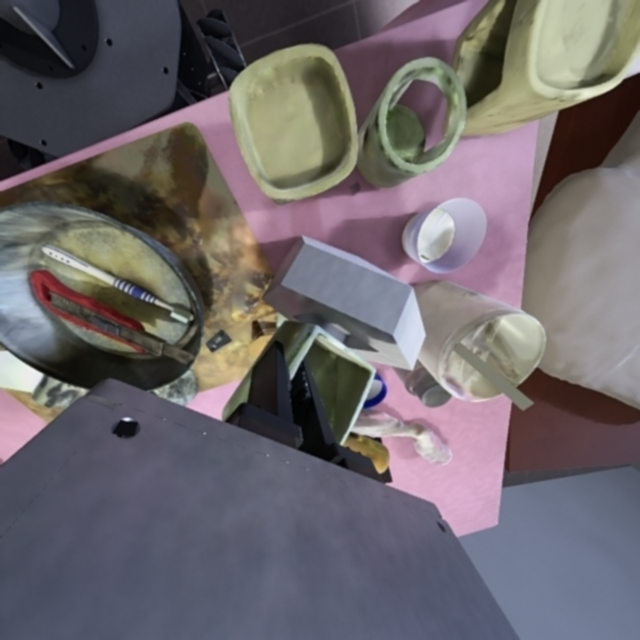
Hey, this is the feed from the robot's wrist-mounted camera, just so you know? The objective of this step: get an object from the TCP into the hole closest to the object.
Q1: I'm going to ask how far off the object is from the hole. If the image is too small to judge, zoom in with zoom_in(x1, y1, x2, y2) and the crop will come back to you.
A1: zoom_in(210, 210, 420, 420)
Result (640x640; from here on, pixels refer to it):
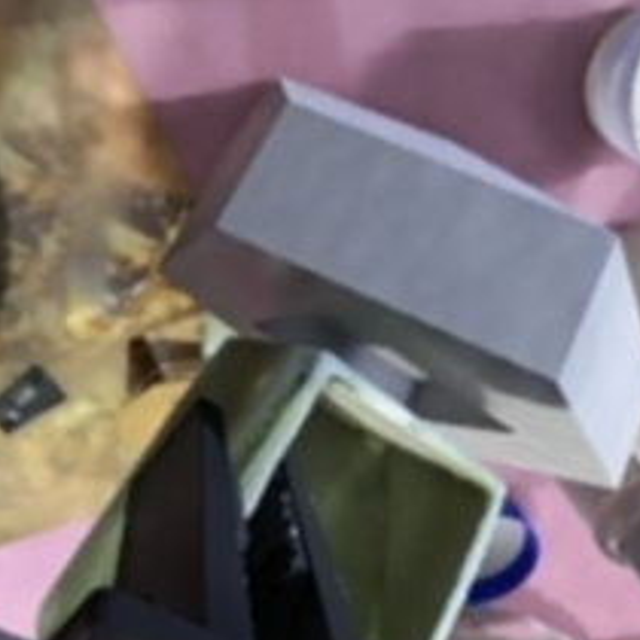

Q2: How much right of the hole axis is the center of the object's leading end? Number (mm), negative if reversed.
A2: 0.3

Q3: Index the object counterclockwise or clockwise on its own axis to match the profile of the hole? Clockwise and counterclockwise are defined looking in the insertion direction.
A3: Counterclockwise

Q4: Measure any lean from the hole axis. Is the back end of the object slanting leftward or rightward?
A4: It slants leftward.

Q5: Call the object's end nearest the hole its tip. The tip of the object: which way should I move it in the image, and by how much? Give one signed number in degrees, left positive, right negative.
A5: 4°

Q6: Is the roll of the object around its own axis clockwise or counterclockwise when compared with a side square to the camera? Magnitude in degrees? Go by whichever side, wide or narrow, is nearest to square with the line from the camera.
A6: Clockwise, 31 degrees

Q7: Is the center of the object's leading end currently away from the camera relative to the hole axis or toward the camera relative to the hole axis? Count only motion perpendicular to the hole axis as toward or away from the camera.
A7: Toward
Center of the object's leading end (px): (358, 403)
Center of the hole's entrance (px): (371, 374)
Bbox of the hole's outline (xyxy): [243, 308, 525, 438]
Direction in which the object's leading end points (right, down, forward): [0.51, -0.83, 0.22]
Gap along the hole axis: 15.3 mm
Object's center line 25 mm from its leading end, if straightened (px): (319, 483)
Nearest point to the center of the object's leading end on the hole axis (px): (351, 415)
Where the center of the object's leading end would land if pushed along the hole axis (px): (381, 356)
